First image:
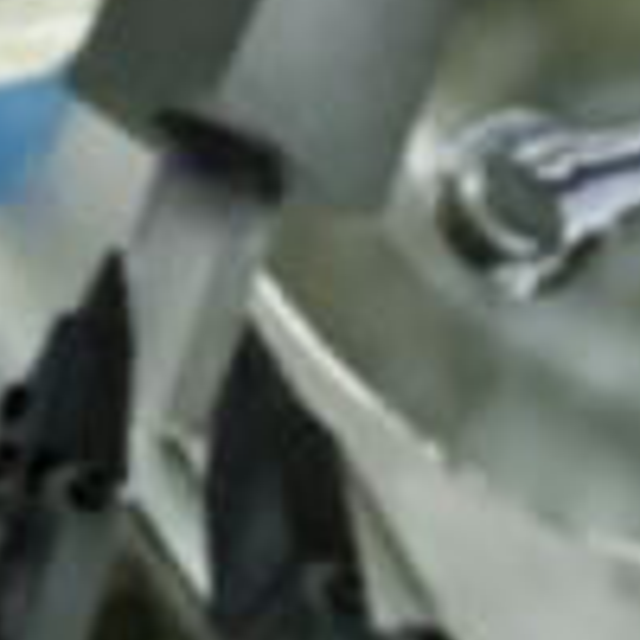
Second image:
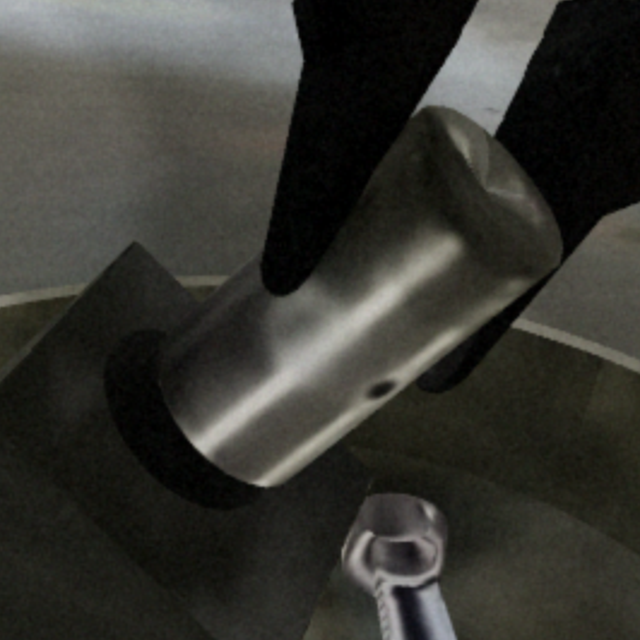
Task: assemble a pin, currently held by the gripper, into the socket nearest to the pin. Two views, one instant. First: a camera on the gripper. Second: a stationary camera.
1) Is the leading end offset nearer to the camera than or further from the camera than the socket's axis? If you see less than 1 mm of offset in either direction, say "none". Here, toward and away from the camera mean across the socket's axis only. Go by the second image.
Further
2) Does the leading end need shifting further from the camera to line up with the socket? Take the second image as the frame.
No
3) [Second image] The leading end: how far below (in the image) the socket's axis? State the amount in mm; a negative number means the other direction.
2.0
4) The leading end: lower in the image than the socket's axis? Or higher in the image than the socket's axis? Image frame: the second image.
Lower
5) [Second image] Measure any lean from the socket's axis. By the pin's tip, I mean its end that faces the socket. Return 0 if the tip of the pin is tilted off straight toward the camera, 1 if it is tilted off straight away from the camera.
0
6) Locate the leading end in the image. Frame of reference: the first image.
(226, 166)
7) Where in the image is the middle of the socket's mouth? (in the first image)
(215, 145)
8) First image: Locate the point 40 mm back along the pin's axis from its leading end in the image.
(148, 379)
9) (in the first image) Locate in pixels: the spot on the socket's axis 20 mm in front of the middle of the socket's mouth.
(170, 244)
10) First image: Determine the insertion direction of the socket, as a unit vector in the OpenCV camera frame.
[0.40, -0.86, 0.32]
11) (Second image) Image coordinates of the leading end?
(224, 408)
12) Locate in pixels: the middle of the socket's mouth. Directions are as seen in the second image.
(189, 417)
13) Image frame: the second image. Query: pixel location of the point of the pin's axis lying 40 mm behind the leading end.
(454, 215)
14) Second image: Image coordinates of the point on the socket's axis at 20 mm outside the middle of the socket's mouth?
(294, 327)
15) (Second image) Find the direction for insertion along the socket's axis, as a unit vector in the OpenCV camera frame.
[-0.67, 0.62, 0.42]
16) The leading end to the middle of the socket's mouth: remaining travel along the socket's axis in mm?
2.9 mm
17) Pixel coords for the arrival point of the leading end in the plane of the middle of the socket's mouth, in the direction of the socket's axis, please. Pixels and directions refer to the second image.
(209, 420)
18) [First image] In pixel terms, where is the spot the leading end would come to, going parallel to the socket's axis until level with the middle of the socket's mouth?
(232, 152)
